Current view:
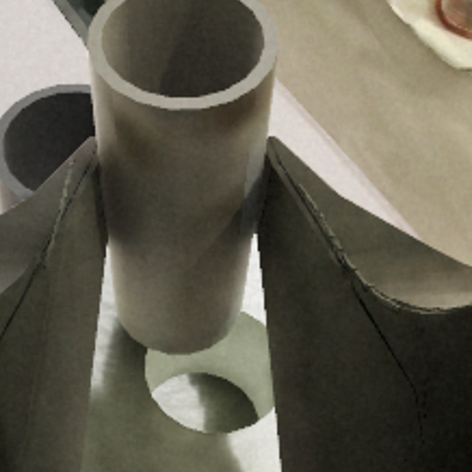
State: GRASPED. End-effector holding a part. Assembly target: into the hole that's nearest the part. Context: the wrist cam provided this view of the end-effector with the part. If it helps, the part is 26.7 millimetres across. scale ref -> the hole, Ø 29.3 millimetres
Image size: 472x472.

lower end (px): x=178, y=297
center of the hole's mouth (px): x=216, y=367
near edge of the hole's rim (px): x=203, y=432
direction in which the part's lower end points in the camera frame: [0.03, 0.70, 0.71]
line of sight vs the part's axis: 28 deg
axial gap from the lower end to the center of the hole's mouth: 4 mm
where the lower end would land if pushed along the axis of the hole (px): x=177, y=306
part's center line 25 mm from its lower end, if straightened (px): x=188, y=232
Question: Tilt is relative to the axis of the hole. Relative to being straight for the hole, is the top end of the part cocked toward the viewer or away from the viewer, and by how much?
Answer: Toward the viewer, 2°
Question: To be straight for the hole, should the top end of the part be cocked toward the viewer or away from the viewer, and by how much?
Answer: Away from the viewer, 2°
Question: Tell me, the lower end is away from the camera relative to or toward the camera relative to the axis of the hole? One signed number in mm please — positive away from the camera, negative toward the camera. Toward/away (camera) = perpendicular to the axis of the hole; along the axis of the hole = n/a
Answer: 12
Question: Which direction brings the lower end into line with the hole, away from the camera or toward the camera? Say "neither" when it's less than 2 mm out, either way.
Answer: toward
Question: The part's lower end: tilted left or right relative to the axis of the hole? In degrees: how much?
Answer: right, 3 deg
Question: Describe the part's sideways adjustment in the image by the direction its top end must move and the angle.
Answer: Right, 3°
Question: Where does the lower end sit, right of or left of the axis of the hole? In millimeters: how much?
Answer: left, 11 mm
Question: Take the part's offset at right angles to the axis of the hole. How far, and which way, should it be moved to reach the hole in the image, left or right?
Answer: 11 mm right
